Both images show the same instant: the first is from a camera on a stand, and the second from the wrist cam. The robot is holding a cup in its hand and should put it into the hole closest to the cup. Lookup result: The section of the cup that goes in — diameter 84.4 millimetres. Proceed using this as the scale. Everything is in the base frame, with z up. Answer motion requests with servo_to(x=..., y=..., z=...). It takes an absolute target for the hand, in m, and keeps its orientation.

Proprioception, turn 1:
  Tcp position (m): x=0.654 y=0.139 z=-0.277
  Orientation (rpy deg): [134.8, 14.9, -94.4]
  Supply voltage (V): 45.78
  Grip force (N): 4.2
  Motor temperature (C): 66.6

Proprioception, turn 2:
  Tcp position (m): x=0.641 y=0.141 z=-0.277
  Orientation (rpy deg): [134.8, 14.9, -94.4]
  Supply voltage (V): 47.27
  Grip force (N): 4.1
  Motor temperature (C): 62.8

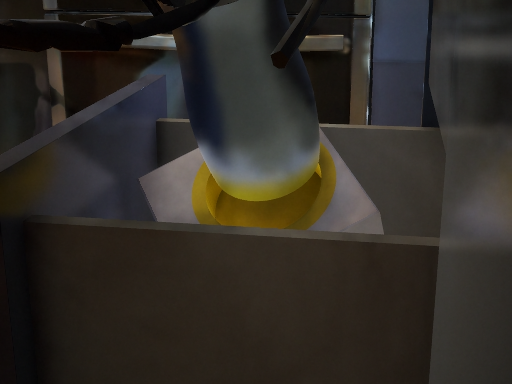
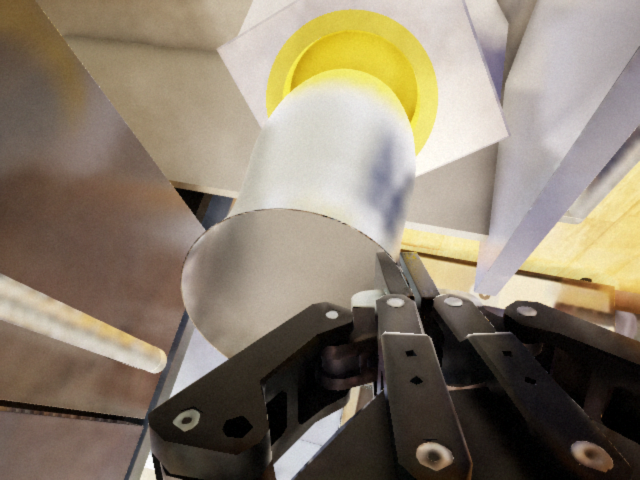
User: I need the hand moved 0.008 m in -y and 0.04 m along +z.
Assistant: servo_to(x=0.641, y=0.133, z=-0.237)
